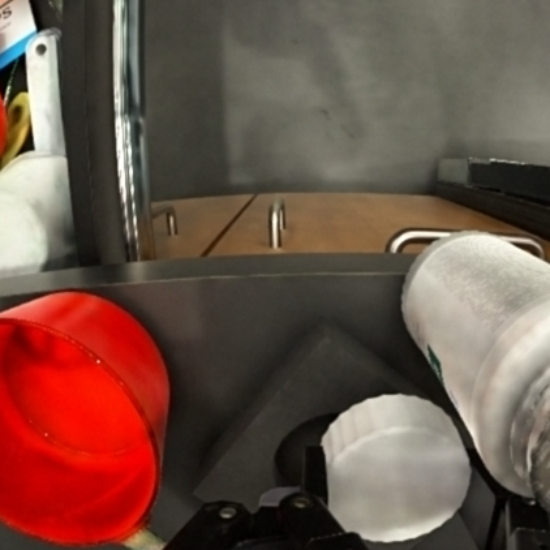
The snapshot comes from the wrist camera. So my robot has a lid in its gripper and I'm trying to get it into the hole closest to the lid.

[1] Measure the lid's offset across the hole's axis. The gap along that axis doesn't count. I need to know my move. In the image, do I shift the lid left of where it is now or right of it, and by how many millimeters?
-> Left of it, 19.4 mm
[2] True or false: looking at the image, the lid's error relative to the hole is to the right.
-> True
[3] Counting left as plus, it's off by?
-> -19.4 mm
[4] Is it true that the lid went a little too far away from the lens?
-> No
